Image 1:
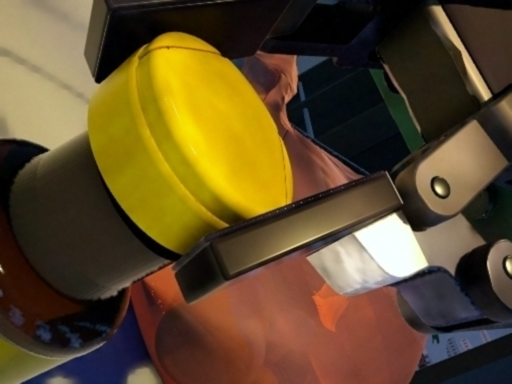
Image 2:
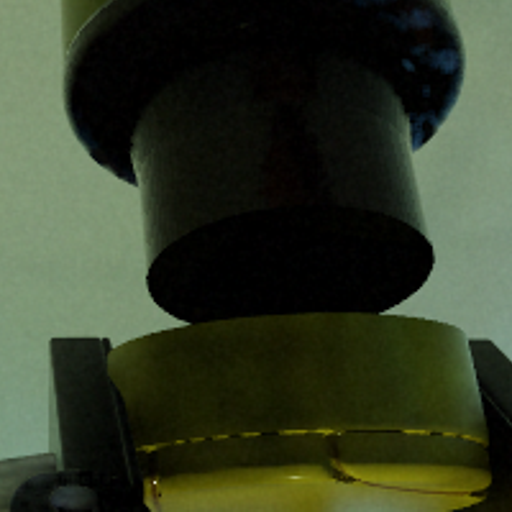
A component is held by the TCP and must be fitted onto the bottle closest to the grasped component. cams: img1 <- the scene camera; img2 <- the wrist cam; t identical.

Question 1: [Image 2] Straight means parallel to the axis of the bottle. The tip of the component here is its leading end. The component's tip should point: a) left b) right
a

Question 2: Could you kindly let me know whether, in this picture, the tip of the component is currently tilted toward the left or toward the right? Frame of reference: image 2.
The tip is tilted toward the right.

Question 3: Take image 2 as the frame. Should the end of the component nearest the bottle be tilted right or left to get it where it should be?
left

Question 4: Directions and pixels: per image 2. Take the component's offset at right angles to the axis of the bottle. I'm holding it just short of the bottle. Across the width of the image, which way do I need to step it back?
To the right.

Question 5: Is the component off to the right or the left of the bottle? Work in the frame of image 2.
It's off to the left.

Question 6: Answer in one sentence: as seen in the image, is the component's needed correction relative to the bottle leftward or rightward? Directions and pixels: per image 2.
Its needed correction is rightward.

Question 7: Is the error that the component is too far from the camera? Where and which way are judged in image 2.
Yes

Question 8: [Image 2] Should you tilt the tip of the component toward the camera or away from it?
away

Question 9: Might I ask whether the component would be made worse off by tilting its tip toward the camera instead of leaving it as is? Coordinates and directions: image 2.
Yes
